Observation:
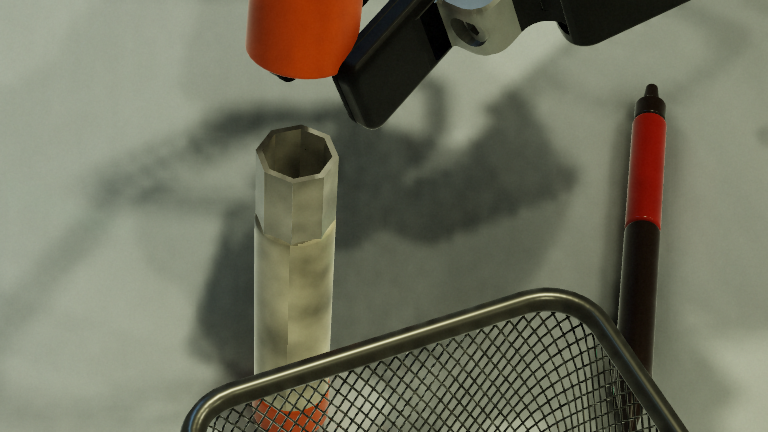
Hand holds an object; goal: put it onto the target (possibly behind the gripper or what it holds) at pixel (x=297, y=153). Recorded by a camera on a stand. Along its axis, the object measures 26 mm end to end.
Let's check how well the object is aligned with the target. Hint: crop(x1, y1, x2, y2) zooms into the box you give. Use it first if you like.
crop(190, 0, 550, 360)
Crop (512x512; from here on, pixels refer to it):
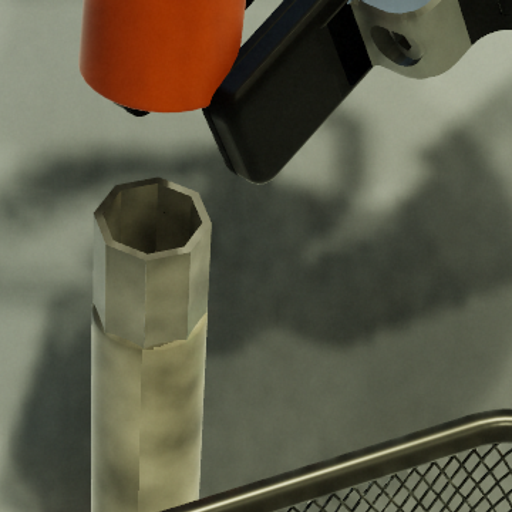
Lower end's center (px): [157, 73]

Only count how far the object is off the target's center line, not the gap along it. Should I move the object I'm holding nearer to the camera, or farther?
I should move it farther.

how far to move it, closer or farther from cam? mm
farther, 4.8 mm
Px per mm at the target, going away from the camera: 4.4

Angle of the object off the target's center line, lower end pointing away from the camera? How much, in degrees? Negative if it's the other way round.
-12

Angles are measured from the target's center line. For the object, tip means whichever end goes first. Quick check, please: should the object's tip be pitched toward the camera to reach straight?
No
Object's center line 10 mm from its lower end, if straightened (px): [158, 24]

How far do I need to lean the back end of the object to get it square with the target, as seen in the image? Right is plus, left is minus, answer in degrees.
-3°

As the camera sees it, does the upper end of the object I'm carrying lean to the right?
Yes
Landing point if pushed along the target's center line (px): [152, 238]
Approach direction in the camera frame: [-0.05, 0.67, 0.74]
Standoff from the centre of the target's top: 36.5 mm
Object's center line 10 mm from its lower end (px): [162, 16]
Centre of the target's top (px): [152, 217]
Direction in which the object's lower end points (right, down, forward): [-0.11, 0.81, 0.58]
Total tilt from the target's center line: 12°
